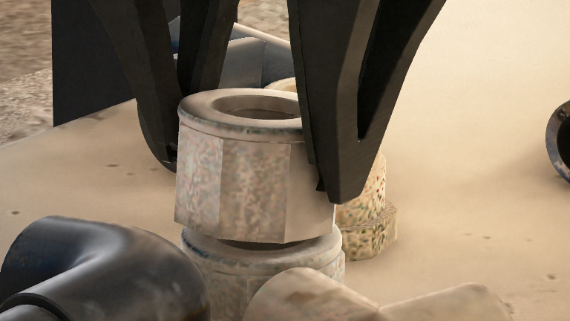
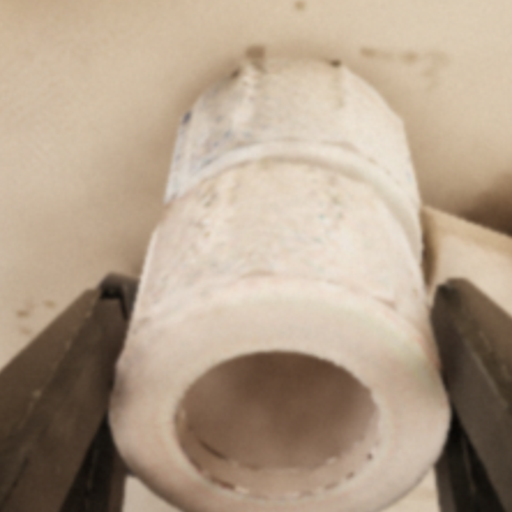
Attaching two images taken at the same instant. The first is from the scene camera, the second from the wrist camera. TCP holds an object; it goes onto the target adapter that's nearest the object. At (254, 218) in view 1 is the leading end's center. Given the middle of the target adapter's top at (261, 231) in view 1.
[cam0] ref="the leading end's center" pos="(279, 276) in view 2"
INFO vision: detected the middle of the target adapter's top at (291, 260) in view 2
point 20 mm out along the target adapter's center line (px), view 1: (262, 151)
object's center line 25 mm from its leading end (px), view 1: (261, 115)
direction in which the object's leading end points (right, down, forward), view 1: [-0.07, 0.96, 0.26]
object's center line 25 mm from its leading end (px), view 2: (278, 415)
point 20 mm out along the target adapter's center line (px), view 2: (292, 371)
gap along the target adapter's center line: 3 mm
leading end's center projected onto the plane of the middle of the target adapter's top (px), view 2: (279, 262)
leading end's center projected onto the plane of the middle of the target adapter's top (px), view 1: (254, 230)
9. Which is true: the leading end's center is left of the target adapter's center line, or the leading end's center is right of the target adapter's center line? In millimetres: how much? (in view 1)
left, 2 mm
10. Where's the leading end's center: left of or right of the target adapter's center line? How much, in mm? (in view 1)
left, 2 mm
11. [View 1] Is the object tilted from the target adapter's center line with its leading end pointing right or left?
left
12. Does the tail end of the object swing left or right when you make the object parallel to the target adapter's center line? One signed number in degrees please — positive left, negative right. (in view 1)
3
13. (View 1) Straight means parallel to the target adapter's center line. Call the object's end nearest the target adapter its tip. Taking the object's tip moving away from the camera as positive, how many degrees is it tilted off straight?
-5°
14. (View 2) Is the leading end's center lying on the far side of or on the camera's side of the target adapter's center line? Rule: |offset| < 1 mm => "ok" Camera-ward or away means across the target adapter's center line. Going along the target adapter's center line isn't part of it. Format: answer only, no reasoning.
ok
